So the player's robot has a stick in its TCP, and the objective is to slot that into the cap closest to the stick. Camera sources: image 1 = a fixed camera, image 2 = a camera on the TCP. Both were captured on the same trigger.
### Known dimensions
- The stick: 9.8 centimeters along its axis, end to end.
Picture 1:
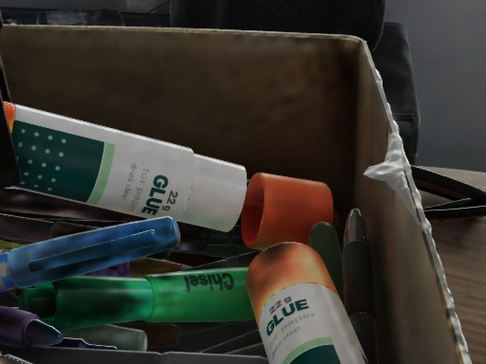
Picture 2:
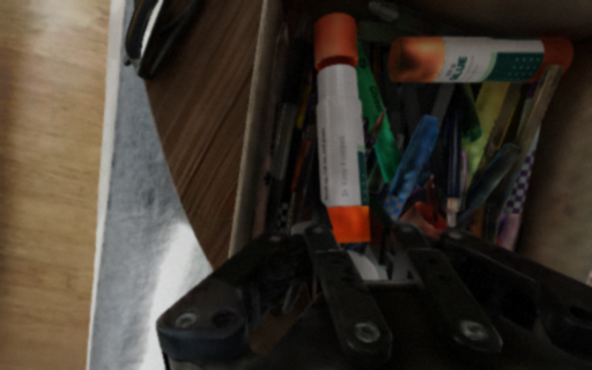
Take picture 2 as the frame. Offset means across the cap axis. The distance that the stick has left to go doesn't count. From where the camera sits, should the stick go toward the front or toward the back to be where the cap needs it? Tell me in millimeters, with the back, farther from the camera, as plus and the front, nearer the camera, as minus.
+3.1 mm

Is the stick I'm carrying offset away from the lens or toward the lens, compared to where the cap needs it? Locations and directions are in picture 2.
It's offset toward the lens.

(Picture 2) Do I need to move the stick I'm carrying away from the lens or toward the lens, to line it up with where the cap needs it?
I need to move it away from the lens.

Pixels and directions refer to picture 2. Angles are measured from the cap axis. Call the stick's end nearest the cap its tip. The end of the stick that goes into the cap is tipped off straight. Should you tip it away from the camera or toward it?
toward

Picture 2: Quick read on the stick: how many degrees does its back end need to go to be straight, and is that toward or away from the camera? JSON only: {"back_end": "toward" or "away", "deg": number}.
{"back_end": "away", "deg": 6}
